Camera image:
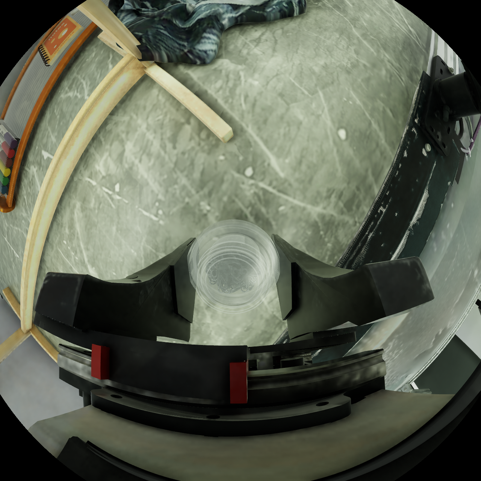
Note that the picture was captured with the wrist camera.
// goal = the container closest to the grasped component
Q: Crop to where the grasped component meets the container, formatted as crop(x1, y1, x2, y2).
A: crop(140, 130, 350, 340)
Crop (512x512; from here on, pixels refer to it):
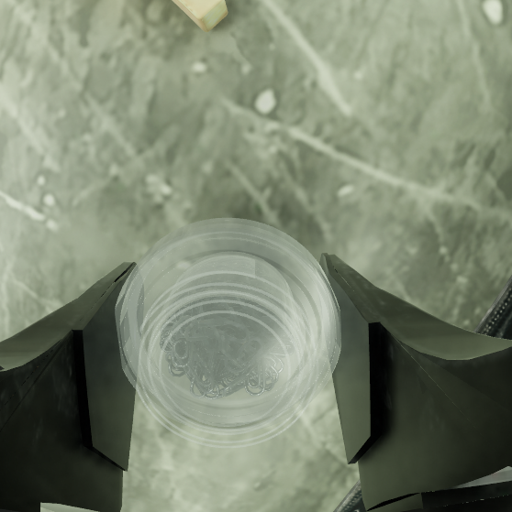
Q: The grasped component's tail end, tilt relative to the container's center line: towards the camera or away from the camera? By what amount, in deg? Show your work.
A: Leading end at [228, 322]
10 mm back along its center line: [226, 339]
If it were straight, that would be at [226, 337]
The difference has a component of 1.9 px away from the camera
At about 3.57 px/mm, that's 1.9 / 3.57 = 0.5 mm
Its tail end leans asin(0.5 / 10) = 3° that way, so its leading end points towards the camera
So: 3° away
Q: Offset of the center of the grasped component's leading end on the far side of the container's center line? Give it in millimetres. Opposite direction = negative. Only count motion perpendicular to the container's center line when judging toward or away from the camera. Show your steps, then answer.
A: Leading end at [228, 322], container at [224, 373]
Gap along the axis ≈ 10.8 mm
Pushed straight on, it lands at [230, 308]
Its miss has a component of 65.2 px towards the camera
Scale that way ≈ 2.99 px/mm
Offset = 65.2 / 2.99 = 21.8 mm
So: -21.8
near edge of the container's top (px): [232, 300]
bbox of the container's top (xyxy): [147, 300, 302, 436]
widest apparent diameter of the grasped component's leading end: 212 px
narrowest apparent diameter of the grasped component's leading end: 191 px
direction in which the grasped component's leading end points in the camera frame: [0.00, -0.33, 0.94]
